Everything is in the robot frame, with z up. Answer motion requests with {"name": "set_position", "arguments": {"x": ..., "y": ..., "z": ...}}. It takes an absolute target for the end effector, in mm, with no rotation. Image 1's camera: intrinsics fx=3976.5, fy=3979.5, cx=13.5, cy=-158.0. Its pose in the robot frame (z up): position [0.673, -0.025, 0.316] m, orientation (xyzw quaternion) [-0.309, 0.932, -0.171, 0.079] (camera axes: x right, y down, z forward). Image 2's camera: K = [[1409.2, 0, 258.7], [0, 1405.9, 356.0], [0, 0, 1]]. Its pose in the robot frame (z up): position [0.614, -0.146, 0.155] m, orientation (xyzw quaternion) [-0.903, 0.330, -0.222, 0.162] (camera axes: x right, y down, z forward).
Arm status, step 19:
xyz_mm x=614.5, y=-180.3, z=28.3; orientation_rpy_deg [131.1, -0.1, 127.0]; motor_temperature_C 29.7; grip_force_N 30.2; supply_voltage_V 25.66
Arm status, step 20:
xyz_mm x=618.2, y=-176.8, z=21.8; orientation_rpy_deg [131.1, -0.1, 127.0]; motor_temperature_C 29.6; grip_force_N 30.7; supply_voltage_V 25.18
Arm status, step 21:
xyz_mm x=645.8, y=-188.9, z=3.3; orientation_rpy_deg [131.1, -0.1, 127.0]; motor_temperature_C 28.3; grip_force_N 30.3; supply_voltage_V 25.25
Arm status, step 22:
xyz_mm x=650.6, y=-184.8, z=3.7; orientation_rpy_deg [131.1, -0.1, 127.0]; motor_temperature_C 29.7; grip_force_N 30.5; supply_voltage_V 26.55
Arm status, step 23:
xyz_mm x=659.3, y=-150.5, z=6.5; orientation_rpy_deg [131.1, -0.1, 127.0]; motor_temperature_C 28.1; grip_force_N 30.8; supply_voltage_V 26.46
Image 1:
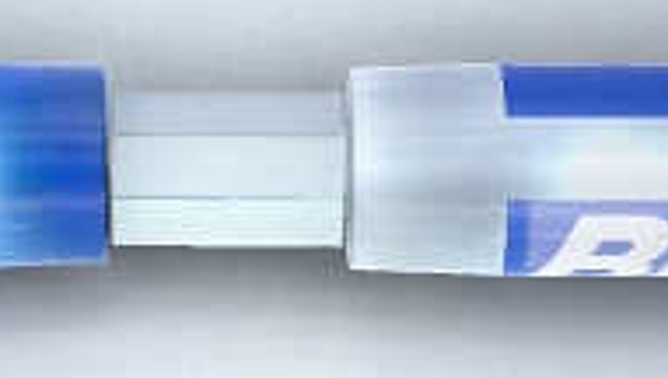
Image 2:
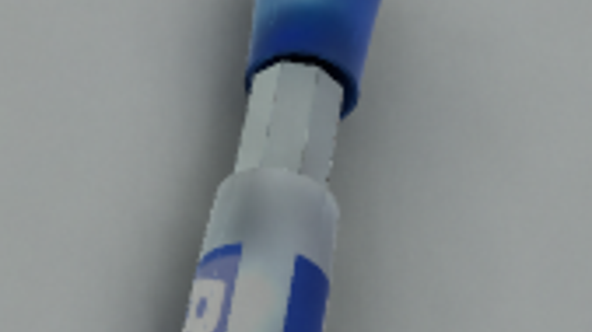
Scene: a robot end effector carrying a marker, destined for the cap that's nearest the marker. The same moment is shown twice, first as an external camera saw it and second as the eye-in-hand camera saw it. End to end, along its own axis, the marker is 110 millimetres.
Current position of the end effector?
x=659.3, y=-150.5, z=6.5

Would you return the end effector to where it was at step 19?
{"name": "set_position", "arguments": {"x": 614.5, "y": -180.3, "z": 28.3}}
